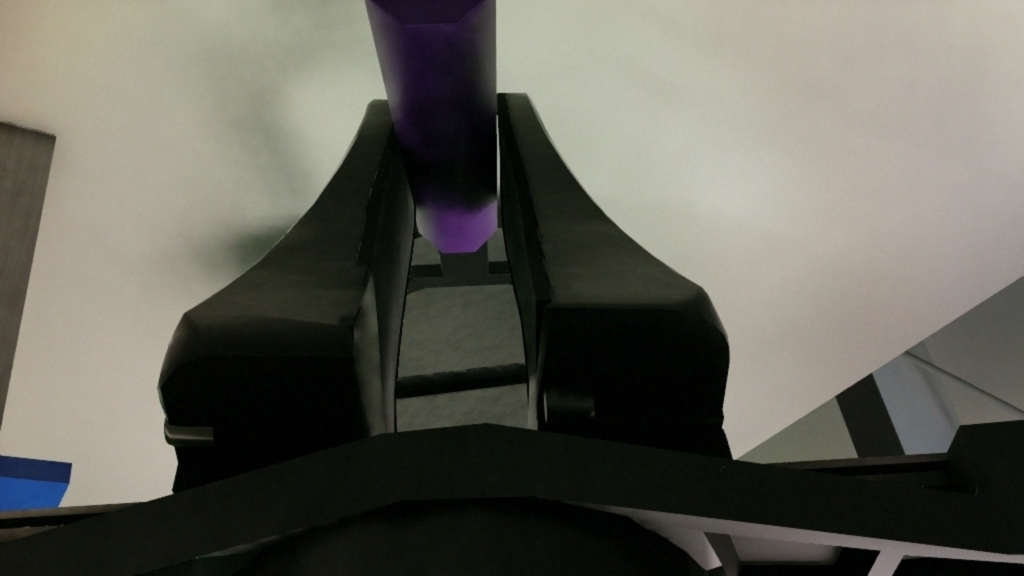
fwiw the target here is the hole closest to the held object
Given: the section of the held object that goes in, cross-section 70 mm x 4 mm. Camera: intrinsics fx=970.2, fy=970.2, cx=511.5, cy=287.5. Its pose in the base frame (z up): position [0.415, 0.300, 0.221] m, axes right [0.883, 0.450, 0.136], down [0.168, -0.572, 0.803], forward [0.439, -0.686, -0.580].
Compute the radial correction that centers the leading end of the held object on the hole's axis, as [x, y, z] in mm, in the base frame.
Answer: [1.7, -2.6, 12.5]
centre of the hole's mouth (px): (478, 378)
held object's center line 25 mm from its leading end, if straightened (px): (471, 310)
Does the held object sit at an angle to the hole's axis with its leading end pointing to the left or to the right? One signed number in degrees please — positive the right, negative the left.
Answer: 1
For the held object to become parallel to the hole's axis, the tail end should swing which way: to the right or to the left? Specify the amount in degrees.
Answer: right, 1 degree
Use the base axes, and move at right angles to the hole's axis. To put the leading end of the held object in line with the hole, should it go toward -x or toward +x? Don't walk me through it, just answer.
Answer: +x
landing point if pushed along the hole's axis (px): (473, 342)
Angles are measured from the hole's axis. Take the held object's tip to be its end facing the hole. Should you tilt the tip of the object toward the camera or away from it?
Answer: toward
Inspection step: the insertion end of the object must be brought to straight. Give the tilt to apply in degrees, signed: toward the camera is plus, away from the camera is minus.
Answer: 5°
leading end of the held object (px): (473, 337)
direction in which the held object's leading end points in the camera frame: [-0.01, 0.28, 0.96]
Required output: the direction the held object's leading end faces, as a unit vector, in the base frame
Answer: [0.46, -0.83, -0.33]
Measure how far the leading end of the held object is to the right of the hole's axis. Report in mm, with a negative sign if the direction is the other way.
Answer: -1
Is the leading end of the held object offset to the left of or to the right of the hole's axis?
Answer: left
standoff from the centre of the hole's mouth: 5 mm
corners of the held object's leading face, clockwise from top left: (369, 336), (575, 326), (576, 337), (369, 347)
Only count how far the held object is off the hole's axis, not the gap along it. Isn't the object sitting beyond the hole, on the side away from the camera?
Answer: Yes
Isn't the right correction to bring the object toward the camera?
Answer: Yes
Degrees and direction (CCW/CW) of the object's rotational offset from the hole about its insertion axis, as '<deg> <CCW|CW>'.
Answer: 5 CW
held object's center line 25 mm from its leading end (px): (470, 318)
